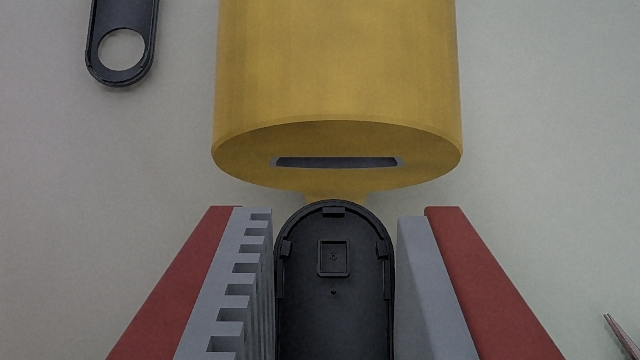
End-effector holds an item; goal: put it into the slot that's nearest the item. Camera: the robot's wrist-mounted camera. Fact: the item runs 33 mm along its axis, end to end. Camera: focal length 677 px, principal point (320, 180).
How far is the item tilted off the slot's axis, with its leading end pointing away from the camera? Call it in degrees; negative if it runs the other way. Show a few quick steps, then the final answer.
Leading end at (333, 198)
10 mm back along its center line: (333, 282)
If it were straight, that would be at (333, 282)
The difference has a component of 0.3 px toward the camera
At about 1.06 px/mm, that's 0.3 / 1.06 = 0.3 mm
Its rear end leans asin(0.3 / 10) = 2° that way, so its leading end points away from the camera
Final answer: 2

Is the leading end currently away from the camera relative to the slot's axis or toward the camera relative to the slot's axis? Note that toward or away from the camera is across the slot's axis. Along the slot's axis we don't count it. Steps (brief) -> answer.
Leading end at (333, 198), slot at (336, 163)
Gap along the axis ≈ 5.9 mm
Pushed straight in, it lands at (333, 152)
Its miss has a component of 11.0 px toward the camera
Scale that way ≈ 2.39 px/mm
Offset = 11.0 / 2.39 = 4.6 mm
Final answer: Toward
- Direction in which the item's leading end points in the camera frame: [0.01, -0.96, 0.29]
